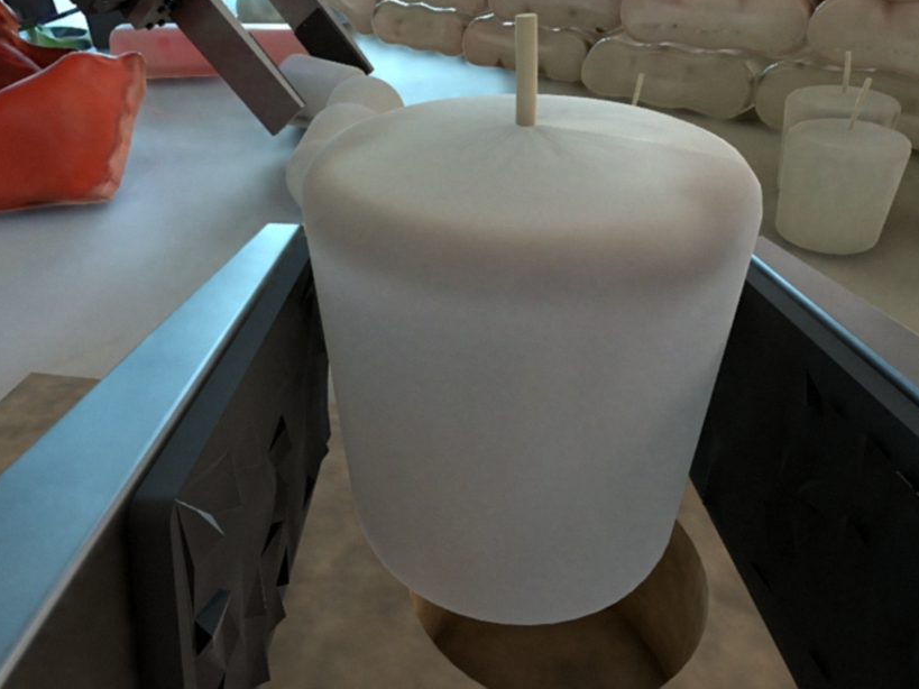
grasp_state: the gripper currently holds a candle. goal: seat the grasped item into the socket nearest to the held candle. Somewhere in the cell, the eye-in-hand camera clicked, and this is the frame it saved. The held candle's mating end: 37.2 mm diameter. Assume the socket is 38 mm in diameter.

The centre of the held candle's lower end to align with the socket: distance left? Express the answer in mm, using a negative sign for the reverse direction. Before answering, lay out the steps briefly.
Bottom at [509, 495], socket at [553, 562]
Gap along the axis ≈ 19.7 mm
Pushed straight in, it lands at [507, 612]
Its miss has a component of 44.0 px left
Scale that way ≈ 8.07 px/mm
Offset = 44.0 / 8.07 = 5.5 mm
Answer: -5.5
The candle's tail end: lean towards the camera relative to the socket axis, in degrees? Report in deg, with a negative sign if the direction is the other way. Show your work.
Bottom at [509, 495]
50 mm back along its center line: [530, 21]
If it were straight, that would be at [519, 23]
The difference has a component of 1.8 px away from the camera
At about 2.59 px/mm, that's 1.8 / 2.59 = 0.7 mm
Its tail end leans asin(0.7 / 50) = 1° that way, so its bottom points towards the camera
Answer: -1
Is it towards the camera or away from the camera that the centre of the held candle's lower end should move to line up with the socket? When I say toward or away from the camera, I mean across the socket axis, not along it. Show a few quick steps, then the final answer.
Bottom at [509, 495], socket at [553, 562]
Gap along the axis ≈ 19.7 mm
Pushed straight in, it lands at [507, 612]
Its miss has a component of 55.0 px towards the camera
Scale that way ≈ 6.82 px/mm
Offset = 55.0 / 6.82 = 8.1 mm
Answer: away
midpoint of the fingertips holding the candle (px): [506, 346]
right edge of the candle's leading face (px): [667, 511]
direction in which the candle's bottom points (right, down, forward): [0.02, 0.89, 0.46]
